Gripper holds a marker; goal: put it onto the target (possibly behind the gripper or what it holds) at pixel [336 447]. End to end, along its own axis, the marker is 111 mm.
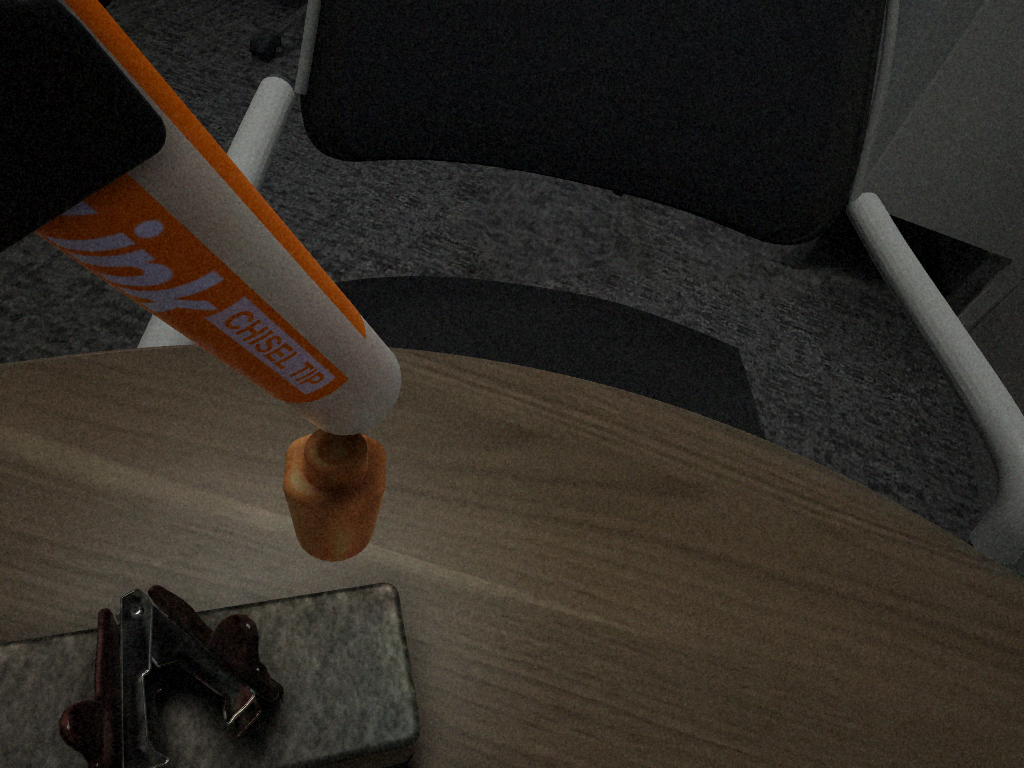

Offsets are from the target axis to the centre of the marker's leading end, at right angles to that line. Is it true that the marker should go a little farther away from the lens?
No
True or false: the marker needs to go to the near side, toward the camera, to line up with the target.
True
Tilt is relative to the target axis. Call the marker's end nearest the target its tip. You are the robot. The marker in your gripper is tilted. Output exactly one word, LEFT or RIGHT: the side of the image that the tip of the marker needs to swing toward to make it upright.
LEFT
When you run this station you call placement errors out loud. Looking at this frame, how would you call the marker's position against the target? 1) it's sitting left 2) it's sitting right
2
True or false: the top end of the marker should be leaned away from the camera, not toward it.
True
